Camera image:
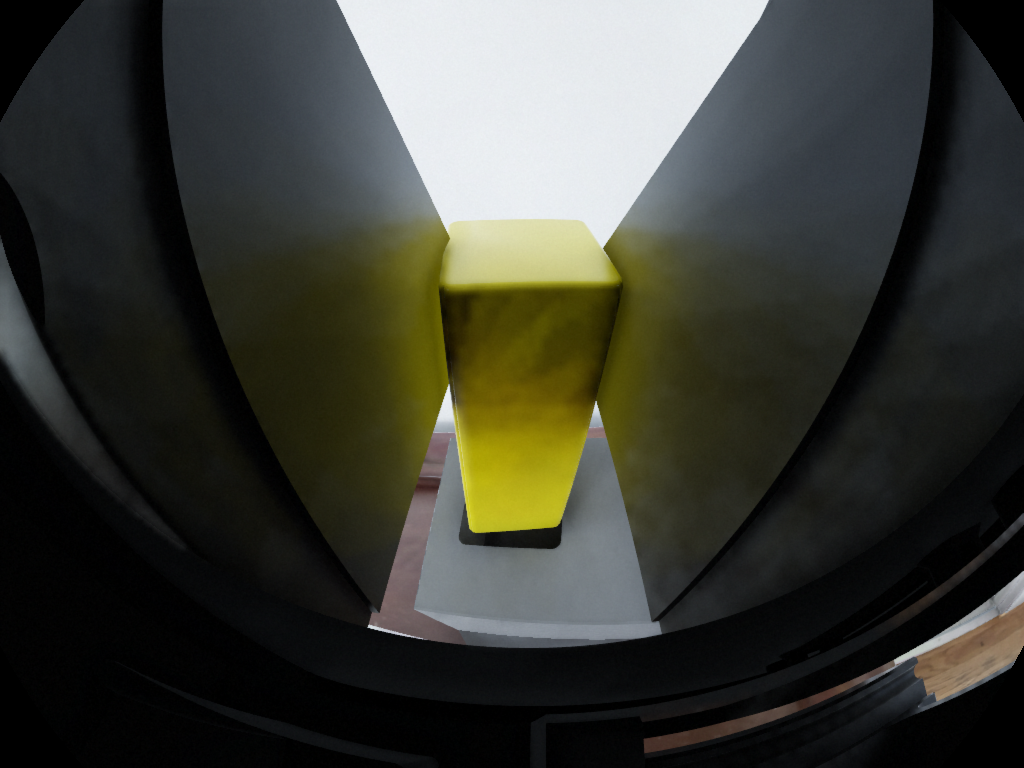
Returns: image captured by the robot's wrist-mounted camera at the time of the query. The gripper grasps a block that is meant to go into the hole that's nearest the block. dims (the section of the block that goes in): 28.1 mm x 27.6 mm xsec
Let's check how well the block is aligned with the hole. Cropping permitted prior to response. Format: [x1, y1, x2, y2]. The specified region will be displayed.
[190, 90, 740, 640]
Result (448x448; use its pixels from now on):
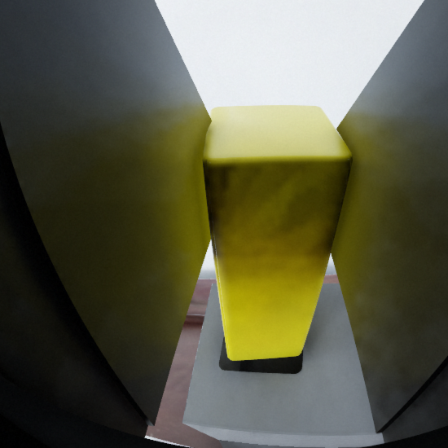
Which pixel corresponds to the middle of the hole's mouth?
(263, 333)
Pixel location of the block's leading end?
(261, 327)
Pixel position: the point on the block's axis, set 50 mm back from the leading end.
(267, 232)
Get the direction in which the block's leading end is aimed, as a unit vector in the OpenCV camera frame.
[-0.03, 0.71, 0.70]
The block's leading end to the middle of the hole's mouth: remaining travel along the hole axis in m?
0.0058 m
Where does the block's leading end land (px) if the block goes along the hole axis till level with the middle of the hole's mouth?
(264, 333)
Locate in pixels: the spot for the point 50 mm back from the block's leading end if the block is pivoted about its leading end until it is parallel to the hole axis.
(232, 241)
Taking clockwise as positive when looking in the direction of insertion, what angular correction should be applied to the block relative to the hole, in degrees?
12°
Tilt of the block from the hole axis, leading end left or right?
left
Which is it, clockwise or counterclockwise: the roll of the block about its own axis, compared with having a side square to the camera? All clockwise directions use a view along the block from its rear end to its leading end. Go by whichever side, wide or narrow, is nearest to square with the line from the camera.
counterclockwise
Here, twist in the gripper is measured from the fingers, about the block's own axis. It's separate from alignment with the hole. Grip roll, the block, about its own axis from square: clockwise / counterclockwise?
counterclockwise
